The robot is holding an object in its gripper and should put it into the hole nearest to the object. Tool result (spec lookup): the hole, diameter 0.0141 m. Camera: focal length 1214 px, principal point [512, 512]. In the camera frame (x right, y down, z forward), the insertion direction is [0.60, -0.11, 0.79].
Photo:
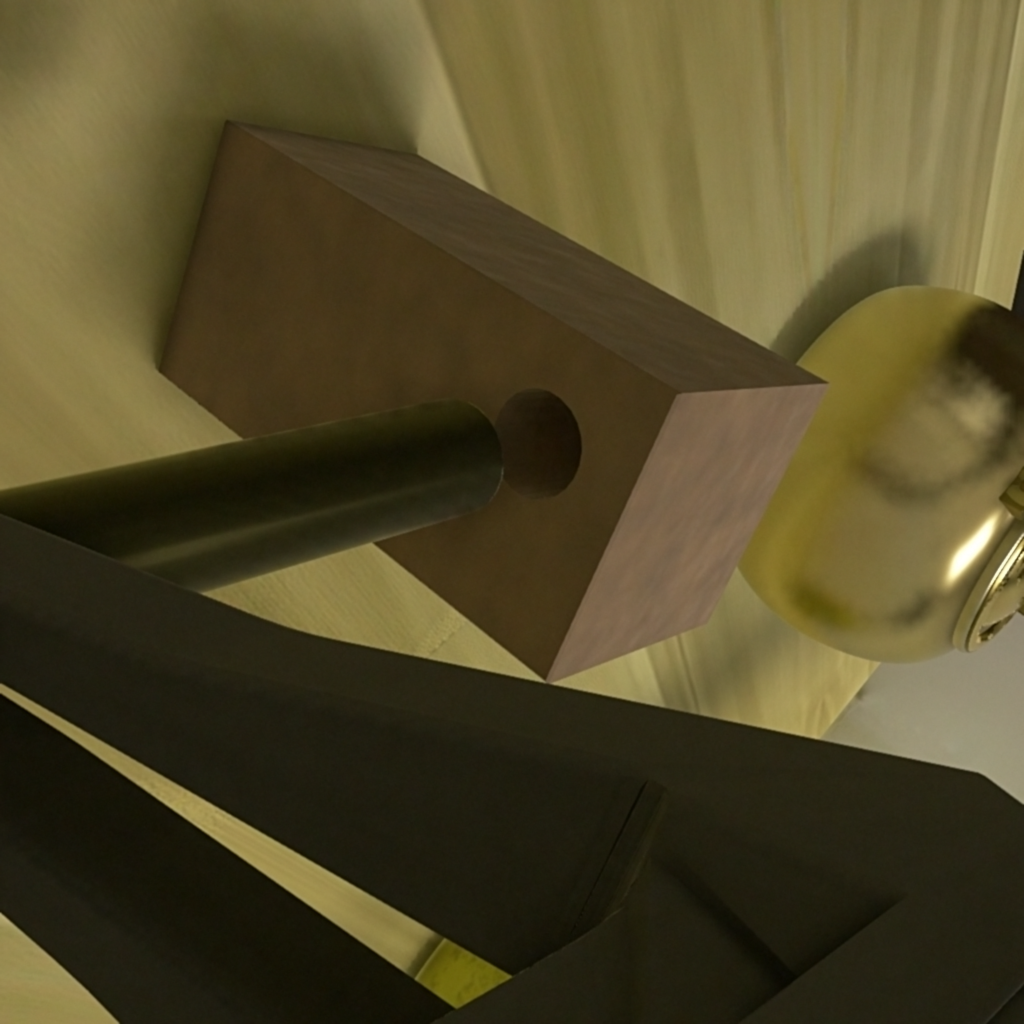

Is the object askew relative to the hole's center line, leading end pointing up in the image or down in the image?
Up

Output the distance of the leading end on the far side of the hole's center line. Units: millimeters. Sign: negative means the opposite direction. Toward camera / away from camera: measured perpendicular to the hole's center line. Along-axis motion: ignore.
-1.6

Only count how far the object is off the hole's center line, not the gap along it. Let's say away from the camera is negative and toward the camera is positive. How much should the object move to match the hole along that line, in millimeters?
-1.6 mm

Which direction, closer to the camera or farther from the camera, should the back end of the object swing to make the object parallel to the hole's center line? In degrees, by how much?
Farther, 1°

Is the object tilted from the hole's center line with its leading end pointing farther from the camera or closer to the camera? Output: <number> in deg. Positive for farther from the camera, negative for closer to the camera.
1

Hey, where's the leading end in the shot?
[459, 455]

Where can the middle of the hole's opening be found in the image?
[535, 444]

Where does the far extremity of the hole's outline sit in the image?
[492, 449]

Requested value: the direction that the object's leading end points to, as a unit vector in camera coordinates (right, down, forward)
[0.58, -0.21, 0.79]

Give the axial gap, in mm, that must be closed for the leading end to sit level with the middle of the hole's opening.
17.3 mm

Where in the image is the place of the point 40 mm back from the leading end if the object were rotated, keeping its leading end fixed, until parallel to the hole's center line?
[175, 488]

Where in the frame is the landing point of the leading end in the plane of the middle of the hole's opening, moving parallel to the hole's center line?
[546, 445]
